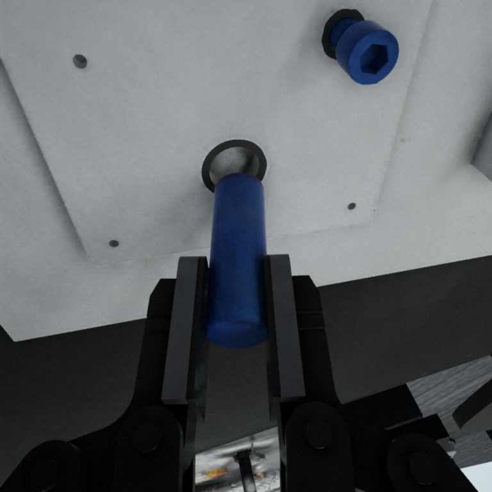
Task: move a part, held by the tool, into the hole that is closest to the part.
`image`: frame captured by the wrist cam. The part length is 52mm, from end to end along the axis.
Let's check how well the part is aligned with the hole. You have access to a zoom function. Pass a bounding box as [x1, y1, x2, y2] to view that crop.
[100, 120, 390, 410]
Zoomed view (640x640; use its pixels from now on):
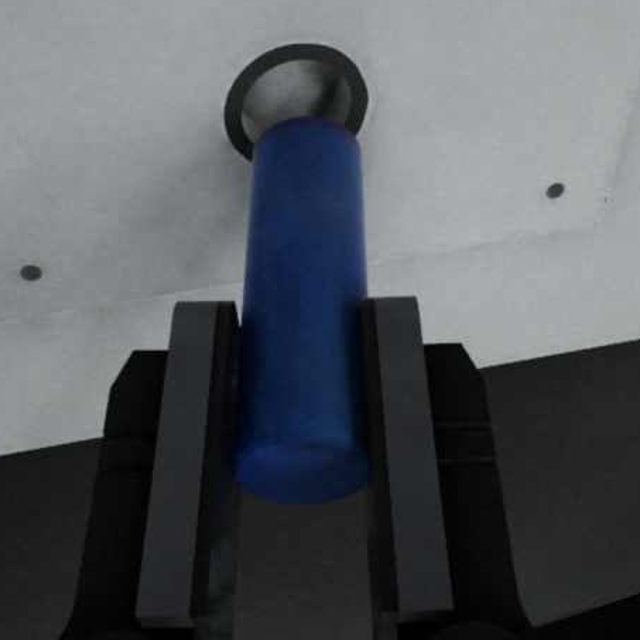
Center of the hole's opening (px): [298, 111]
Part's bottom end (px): [307, 156]
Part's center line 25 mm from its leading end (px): [306, 287]
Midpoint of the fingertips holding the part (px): [299, 385]
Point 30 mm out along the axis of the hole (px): [343, 243]
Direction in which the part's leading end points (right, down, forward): [0.00, -0.77, 0.64]
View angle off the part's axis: 42 deg
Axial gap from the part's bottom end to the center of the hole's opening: 6 mm
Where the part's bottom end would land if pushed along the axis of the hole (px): [300, 134]
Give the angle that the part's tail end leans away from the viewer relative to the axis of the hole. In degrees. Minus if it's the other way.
3
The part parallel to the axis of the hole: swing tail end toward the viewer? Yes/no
Yes
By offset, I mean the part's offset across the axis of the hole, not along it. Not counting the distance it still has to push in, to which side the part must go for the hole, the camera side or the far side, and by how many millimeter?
To the camera side, 4 mm.
